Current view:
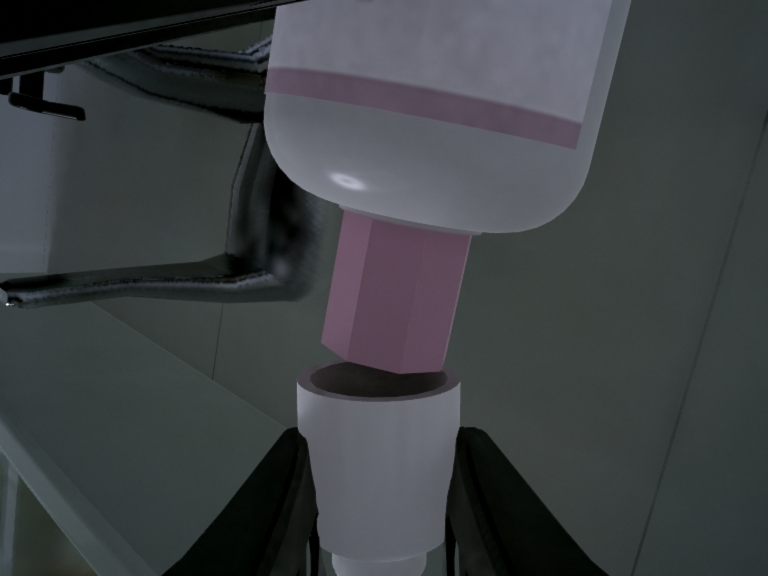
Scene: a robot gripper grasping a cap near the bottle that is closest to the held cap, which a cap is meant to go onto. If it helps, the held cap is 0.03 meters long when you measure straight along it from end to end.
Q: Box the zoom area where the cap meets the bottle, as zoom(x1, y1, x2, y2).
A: zoom(210, 246, 540, 576)
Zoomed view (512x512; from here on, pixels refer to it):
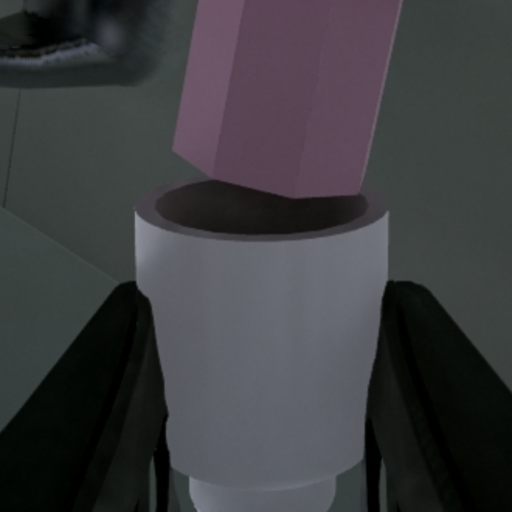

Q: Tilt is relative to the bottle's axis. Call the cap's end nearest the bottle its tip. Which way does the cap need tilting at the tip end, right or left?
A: Right

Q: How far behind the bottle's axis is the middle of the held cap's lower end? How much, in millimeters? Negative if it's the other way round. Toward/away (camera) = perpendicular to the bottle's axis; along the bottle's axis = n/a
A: -0.2

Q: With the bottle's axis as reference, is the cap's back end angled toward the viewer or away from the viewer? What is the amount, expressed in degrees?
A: Toward, 3°

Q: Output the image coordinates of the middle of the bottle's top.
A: [271, 162]

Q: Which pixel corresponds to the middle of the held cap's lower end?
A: [261, 202]

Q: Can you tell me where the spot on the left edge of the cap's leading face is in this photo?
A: [136, 201]

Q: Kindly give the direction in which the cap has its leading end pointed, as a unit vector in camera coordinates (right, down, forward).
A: [0.00, -0.99, -0.14]

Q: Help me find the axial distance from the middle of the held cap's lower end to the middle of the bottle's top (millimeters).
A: 4.0 mm

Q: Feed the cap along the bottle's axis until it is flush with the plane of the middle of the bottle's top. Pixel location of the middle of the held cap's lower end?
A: [269, 162]

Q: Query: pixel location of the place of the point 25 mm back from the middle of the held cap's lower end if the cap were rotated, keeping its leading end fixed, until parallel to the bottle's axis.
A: [216, 439]
